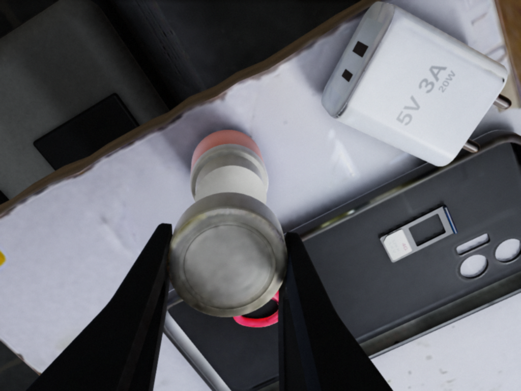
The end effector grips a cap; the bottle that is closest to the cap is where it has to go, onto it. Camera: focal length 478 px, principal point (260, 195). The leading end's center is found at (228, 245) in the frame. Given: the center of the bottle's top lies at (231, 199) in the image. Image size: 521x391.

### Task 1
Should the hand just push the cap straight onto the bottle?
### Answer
Not yet. Tilt the cap's tail end 3° to the right and 6° away from the viewer, pivoting on its leading end. Shift the cap 2 mm to the right. Then push it straight on.
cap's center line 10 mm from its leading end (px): (227, 262)
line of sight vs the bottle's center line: 27°
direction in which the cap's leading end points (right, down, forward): [-0.04, -0.35, 0.94]
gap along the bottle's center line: 29 mm
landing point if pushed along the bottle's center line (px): (225, 199)
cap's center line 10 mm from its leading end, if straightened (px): (229, 266)
